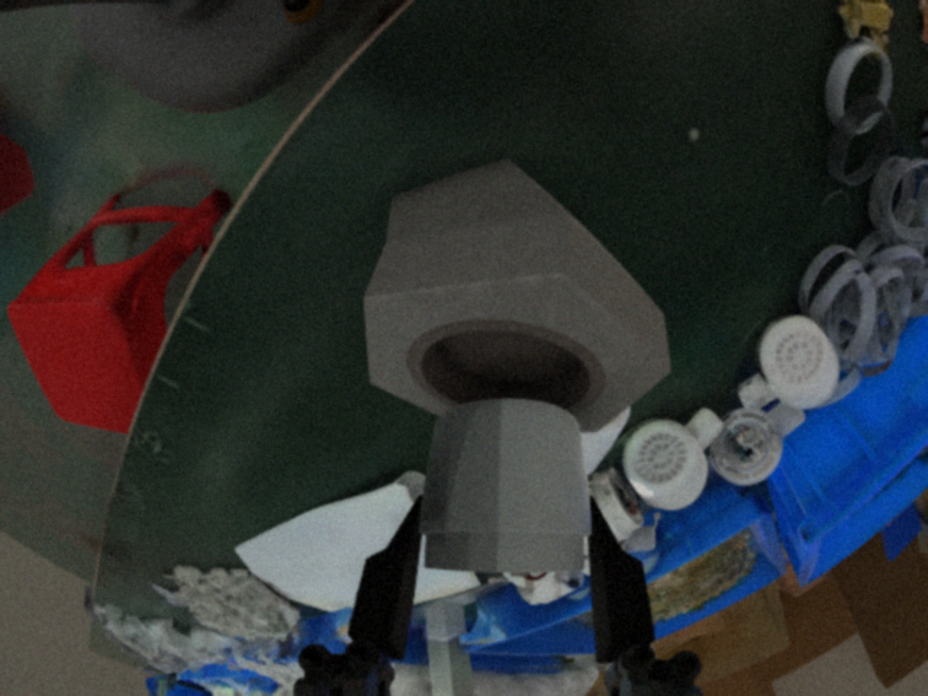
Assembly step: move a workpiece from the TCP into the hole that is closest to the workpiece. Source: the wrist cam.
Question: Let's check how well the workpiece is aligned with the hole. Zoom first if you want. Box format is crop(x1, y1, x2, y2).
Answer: crop(370, 310, 750, 690)
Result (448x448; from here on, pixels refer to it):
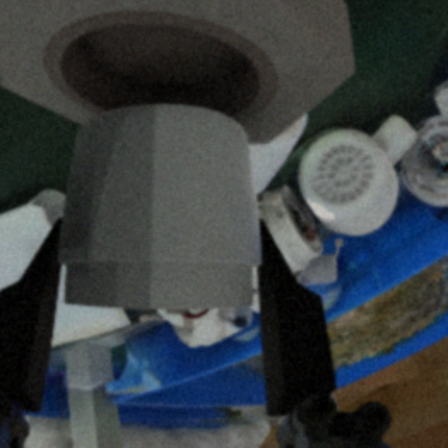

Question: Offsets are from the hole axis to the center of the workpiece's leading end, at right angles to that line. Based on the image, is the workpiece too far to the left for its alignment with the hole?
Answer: No

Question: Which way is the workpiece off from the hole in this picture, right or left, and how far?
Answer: Right, 2.8 mm

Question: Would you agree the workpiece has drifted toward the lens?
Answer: No

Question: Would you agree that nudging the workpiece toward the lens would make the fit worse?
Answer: No

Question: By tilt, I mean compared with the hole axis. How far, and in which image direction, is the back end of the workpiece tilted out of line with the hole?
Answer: 7° to the right

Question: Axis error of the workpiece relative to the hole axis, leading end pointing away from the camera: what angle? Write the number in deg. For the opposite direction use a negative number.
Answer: -3

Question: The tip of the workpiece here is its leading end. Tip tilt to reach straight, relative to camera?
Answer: 3° away from the camera.
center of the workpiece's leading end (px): (161, 131)
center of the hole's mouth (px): (159, 82)
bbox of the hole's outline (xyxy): [60, 23, 260, 124]
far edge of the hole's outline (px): (154, 123)
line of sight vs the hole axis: 62 degrees
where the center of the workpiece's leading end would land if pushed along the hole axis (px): (163, 116)
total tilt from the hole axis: 7 degrees
